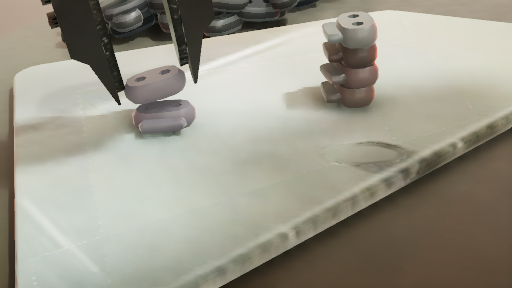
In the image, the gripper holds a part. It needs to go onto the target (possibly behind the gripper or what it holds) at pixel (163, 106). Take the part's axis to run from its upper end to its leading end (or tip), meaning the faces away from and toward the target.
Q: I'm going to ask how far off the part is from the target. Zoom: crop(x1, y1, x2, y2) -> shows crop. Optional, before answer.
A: crop(90, 40, 200, 150)
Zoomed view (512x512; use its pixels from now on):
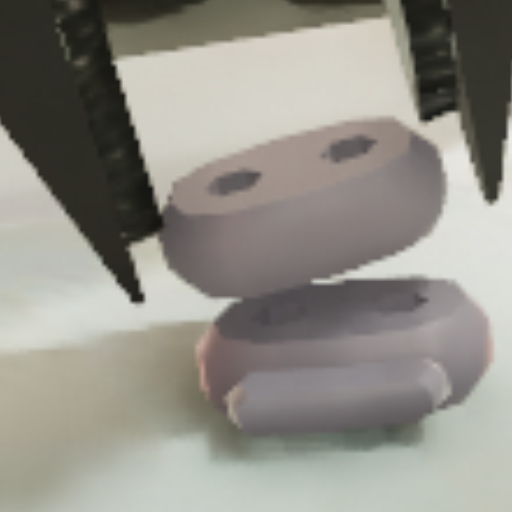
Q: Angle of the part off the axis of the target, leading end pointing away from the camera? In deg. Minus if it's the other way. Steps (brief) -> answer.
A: Leading end at (315, 249)
10 mm back along its center line: (281, 132)
If it were straight, that would be at (297, 126)
The difference has a component of 2.4 px toward the camera
At about 4.34 px/mm, that's 2.4 / 4.34 = 0.6 mm
Its upper end leans asin(0.6 / 10) = 3° that way, so its leading end points away from the camera
Final answer: 3
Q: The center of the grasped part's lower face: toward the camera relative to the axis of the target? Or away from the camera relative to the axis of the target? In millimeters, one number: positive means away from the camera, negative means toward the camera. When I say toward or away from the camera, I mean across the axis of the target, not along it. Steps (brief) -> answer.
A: Leading end at (315, 249), target at (339, 309)
Gap along the axis ≈ 2.6 mm
Pushed straight on, it lands at (319, 281)
Its miss has a component of 30.6 px away from the camera
Scale that way ≈ 4.72 px/mm
Offset = 30.6 / 4.72 = 6.5 mm
Final answer: 6.5
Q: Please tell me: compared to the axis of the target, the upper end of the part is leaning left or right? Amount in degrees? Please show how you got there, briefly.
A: Leading end at (315, 249)
10 mm back along its center line: (281, 132)
If it were straight, that would be at (297, 126)
The difference has a component of 16.5 px left
At about 13.27 px/mm, that's 16.5 / 13.27 = 1.2 mm
Its upper end leans asin(1.2 / 10) = 7° that way, so its leading end points right
Final answer: left, 7°
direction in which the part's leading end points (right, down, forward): [0.21, 0.86, 0.46]
